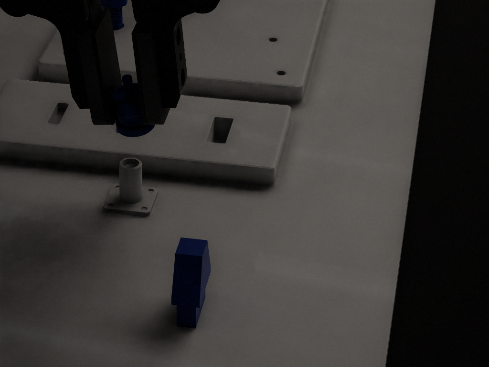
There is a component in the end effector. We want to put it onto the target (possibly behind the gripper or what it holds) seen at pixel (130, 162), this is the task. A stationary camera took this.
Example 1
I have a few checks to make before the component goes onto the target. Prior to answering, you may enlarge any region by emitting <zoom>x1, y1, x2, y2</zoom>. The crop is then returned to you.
<zoom>50, 30, 210, 190</zoom>
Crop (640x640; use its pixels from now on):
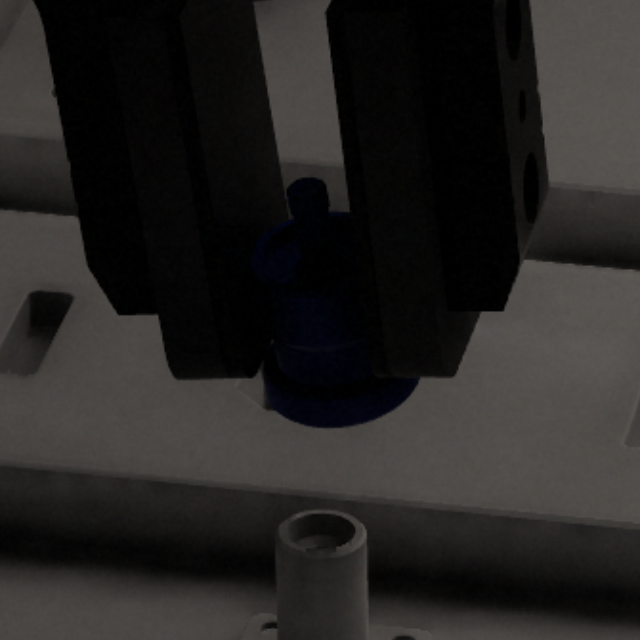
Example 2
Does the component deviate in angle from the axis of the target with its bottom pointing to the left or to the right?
Right
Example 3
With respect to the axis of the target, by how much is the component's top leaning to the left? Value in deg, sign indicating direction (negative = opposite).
+8.3
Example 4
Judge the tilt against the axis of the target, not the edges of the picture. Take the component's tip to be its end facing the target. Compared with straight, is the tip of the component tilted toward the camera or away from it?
The tip is tilted 5.8° away from the camera.
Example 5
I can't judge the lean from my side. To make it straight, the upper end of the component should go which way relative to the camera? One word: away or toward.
away
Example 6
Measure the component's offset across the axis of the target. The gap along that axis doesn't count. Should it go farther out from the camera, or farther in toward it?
Farther in toward the camera, 2.8 mm.
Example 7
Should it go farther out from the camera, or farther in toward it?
Farther in toward the camera, 2.8 mm.
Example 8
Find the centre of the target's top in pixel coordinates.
(321, 531)
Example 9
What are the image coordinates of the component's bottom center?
(344, 383)
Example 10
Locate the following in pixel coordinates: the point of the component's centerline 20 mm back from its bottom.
(308, 201)
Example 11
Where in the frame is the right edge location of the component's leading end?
(422, 373)
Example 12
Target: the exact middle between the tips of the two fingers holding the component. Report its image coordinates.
(323, 261)
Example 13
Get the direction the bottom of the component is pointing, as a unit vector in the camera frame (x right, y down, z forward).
[0.12, 0.78, 0.61]
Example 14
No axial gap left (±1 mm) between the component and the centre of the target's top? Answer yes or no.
No
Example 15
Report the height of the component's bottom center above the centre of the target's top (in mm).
13.8 mm
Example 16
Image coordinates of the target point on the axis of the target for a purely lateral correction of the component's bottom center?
(318, 399)
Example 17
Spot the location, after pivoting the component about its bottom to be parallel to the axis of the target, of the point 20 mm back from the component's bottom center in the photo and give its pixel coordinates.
(341, 187)
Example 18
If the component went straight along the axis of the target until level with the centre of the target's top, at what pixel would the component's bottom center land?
(346, 515)
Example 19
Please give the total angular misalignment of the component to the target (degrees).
10.2°
